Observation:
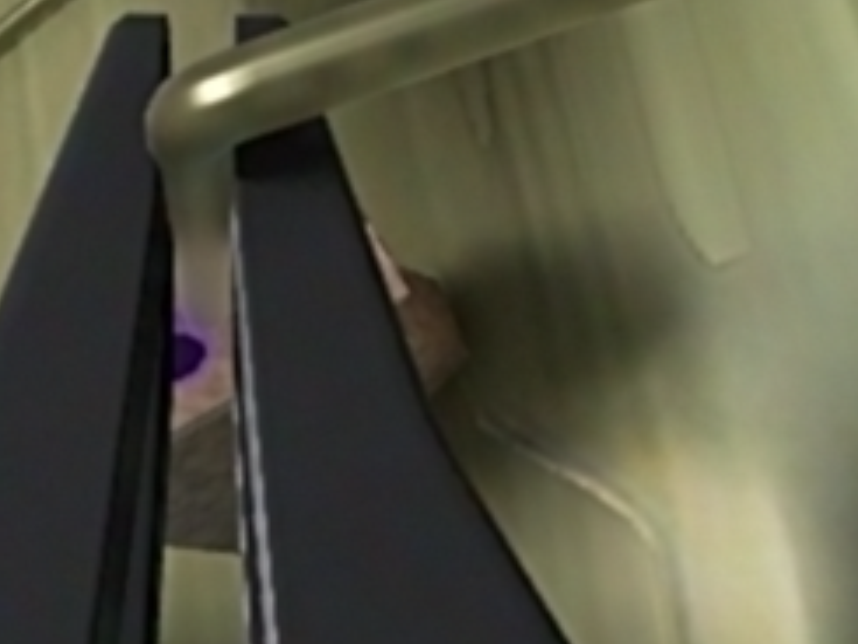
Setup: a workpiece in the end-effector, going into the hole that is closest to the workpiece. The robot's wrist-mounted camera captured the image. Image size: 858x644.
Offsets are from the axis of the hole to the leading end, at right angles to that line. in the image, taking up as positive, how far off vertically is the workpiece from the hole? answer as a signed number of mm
+3.5 mm
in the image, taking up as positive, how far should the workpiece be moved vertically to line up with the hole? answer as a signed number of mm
-3.5 mm
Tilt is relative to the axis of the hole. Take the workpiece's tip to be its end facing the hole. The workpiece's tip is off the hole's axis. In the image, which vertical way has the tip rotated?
Down
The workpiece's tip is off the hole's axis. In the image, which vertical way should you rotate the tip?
Up
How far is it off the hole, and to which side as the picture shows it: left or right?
3.6 mm to the right
